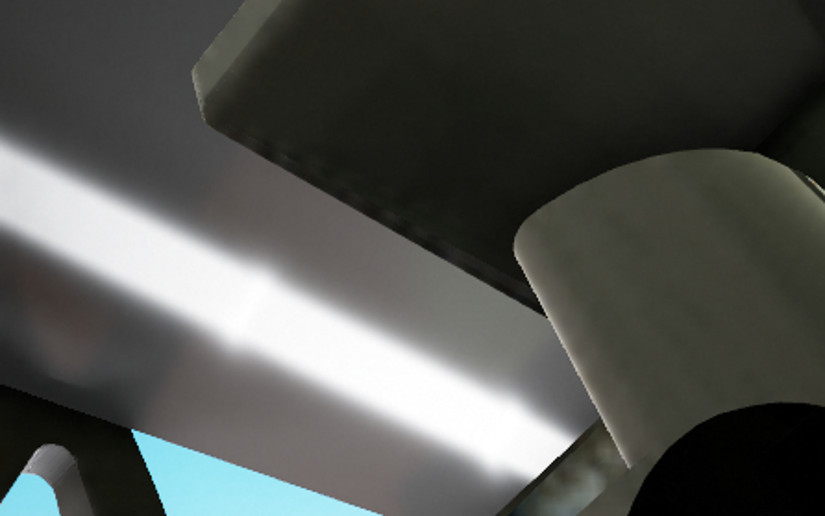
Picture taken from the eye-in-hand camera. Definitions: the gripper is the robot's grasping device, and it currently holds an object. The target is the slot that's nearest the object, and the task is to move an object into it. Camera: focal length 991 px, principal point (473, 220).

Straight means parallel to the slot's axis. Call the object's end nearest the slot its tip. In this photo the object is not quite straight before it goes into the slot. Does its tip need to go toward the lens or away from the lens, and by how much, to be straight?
Away from the lens, 3.5°

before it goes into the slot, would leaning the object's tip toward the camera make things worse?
yes

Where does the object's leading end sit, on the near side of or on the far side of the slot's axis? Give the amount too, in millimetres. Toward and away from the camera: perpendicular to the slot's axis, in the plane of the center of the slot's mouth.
0 mm

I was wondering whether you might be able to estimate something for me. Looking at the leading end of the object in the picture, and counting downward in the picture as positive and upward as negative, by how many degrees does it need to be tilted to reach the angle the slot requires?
-2.2°

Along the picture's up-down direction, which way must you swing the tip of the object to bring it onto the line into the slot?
Upward

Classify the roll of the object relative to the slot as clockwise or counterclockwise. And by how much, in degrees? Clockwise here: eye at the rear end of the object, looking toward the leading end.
Clockwise, 1.2°
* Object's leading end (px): (597, 397)
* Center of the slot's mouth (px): (598, 397)
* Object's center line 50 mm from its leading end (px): (359, 274)
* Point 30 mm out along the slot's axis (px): (471, 339)

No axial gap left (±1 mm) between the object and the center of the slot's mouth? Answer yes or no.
Yes
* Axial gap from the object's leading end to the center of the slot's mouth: 0 mm
